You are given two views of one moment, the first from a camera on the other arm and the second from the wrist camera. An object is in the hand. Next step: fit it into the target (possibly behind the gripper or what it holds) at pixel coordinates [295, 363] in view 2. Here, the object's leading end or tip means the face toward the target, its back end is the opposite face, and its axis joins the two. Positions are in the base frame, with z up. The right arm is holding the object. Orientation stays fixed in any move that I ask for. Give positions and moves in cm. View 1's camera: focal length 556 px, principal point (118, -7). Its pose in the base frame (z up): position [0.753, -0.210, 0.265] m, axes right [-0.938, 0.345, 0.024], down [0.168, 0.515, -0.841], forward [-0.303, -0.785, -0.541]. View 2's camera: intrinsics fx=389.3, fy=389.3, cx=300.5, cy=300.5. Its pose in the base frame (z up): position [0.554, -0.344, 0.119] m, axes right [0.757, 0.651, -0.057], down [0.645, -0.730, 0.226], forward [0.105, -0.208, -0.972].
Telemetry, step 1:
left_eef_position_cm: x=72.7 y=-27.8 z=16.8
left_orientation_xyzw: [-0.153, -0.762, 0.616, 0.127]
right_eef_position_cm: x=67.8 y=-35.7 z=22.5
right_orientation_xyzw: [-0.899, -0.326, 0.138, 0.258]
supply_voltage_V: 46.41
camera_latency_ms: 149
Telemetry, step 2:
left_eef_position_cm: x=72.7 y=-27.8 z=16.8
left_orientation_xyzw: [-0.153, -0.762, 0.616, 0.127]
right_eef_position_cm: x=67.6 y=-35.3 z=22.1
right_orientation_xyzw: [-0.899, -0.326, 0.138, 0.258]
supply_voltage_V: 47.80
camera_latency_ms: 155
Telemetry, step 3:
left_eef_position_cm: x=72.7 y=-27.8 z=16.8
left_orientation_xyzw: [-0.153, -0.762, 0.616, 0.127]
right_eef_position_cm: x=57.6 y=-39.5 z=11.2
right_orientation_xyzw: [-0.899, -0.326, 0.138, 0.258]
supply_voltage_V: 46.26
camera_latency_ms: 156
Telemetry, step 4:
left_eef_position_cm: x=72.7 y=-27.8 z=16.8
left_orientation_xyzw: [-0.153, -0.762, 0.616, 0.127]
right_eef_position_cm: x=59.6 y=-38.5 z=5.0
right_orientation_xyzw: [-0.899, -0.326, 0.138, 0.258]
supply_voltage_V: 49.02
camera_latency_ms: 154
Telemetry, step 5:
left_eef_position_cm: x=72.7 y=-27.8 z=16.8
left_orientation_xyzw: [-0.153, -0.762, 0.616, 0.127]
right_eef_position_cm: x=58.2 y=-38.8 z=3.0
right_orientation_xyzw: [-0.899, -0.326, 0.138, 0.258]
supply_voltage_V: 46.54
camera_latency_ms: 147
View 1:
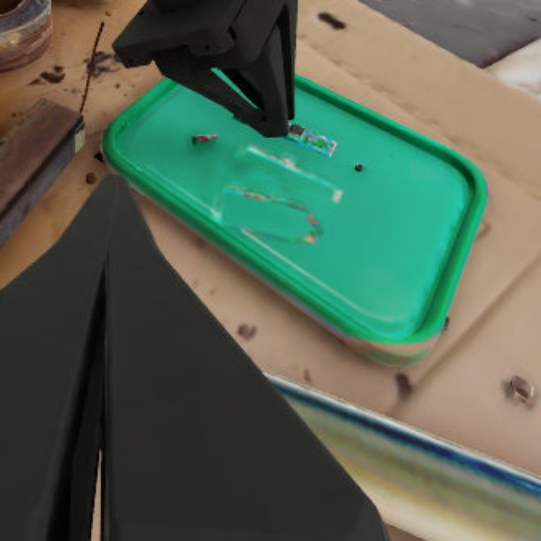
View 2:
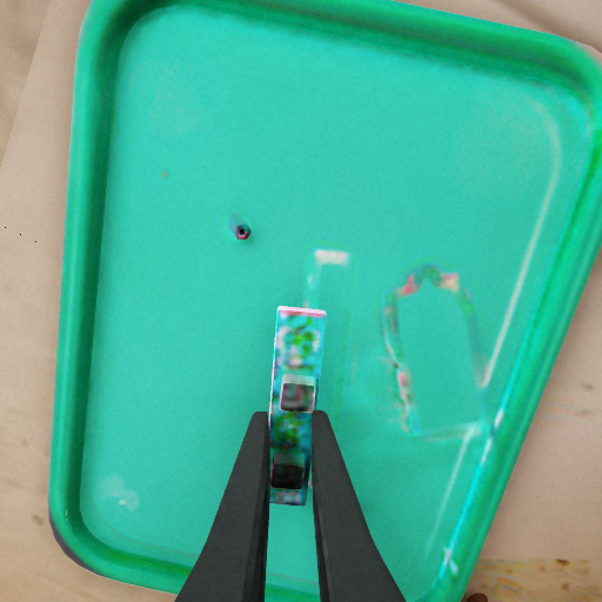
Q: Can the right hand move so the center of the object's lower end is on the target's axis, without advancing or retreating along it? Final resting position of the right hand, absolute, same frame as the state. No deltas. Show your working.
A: Now at x=58.2 y=-38.8 z=3.0
Move by x=-0.4 y=0.5 z=0.0
x: 58.2 - 0.4 = 57.8
y: -38.8 + 0.5 = -38.3
z: 3.0 + 0.0 = 3.0
So: x=57.8 y=-38.3 z=3.0
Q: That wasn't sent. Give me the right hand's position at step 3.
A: x=57.6 y=-39.5 z=11.2
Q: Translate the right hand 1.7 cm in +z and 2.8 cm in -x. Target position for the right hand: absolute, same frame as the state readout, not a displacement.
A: x=55.4 y=-38.8 z=4.7
